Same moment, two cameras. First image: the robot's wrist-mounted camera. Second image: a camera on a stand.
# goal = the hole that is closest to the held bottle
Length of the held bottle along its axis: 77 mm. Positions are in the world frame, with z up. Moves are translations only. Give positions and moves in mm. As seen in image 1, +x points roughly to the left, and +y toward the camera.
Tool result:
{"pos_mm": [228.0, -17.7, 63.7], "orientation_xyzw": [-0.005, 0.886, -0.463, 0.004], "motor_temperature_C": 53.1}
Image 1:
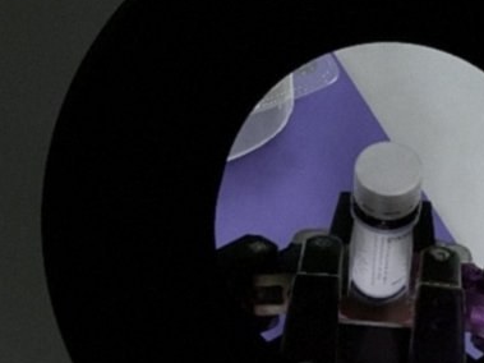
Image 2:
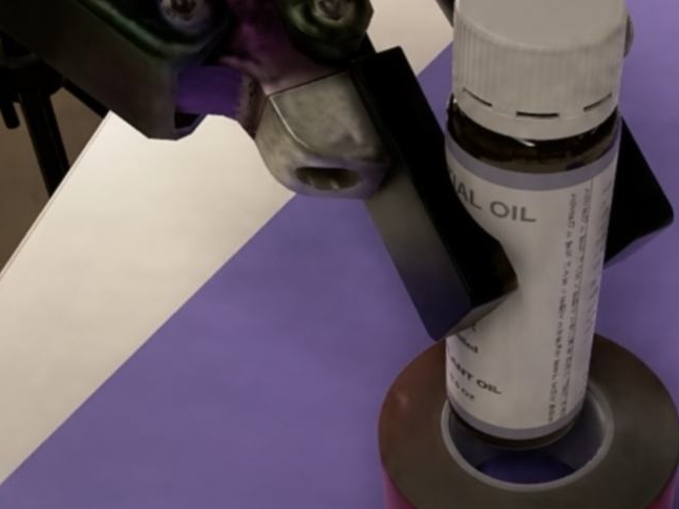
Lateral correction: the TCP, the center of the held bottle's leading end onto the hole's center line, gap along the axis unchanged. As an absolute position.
[228.1, -21.0, 63.7]
